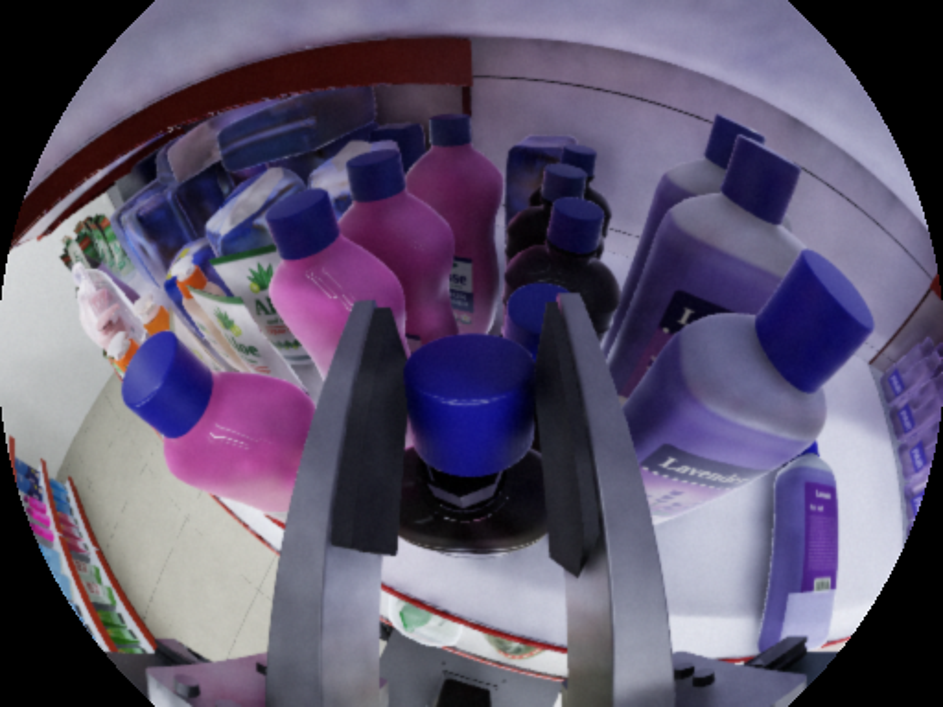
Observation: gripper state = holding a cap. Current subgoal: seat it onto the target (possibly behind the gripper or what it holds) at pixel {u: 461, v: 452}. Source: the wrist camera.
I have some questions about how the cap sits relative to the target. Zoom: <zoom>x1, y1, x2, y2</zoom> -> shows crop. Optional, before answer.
<zoom>300, 320, 540, 560</zoom>
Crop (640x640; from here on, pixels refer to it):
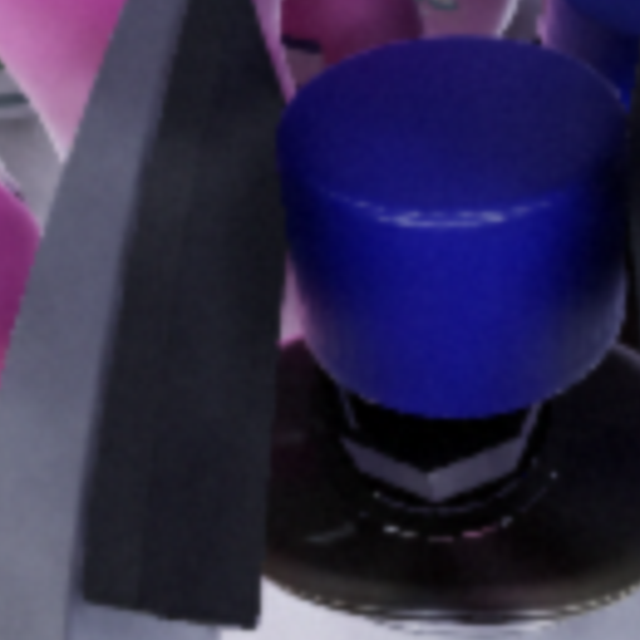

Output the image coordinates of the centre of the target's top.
(430, 354)

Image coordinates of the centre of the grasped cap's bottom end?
(461, 294)

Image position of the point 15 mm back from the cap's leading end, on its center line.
(453, 151)

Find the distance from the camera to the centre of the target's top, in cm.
8.4 cm

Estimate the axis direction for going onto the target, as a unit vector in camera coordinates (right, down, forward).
[0.03, 0.61, 0.79]

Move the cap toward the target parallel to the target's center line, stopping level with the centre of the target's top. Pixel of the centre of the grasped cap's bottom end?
(463, 331)

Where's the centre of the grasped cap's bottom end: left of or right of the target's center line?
Right

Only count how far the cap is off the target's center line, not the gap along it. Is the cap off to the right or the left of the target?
It's off to the right.

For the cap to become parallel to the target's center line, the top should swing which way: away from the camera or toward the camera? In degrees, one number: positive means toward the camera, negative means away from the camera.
23

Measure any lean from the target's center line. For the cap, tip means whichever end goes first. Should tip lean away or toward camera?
away

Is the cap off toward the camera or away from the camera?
away from the camera

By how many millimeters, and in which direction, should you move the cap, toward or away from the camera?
2.0 mm toward the camera
